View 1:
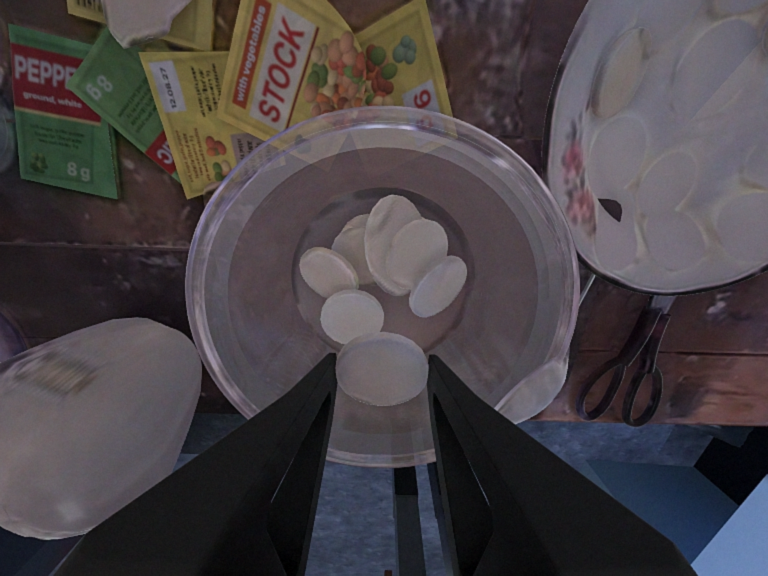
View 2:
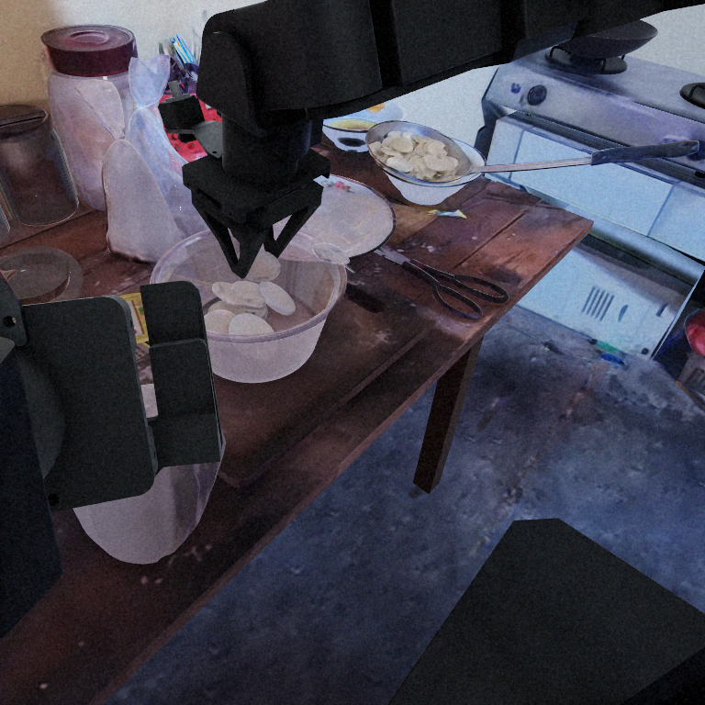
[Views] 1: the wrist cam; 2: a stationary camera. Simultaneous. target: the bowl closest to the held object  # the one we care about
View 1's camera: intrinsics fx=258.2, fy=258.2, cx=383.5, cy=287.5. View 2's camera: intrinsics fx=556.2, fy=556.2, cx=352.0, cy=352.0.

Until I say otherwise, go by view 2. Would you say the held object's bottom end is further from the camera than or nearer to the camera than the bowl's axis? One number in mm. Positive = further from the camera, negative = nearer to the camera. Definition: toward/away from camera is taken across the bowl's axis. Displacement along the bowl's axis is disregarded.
-8.1

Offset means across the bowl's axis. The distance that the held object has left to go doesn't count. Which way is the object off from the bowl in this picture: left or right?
right

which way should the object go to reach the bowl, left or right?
left

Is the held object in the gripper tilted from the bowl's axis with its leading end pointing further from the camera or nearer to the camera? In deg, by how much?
8 deg further

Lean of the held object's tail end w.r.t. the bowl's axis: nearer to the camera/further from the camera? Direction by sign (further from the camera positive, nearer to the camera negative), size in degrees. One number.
-8

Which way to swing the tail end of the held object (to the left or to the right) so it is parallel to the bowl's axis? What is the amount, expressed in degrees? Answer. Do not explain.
8 deg left
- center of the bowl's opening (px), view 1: [383, 331]
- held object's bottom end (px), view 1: [382, 366]
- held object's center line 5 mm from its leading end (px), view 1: [382, 376]
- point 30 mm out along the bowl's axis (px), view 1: [383, 373]
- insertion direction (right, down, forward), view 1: [0.00, -0.33, 0.94]
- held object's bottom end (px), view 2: [257, 267]
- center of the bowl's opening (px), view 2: [250, 273]
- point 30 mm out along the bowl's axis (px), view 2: [248, 246]
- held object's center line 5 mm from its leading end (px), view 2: [257, 263]
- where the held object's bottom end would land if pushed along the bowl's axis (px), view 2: [258, 278]
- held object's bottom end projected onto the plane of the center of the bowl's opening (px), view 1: [382, 350]
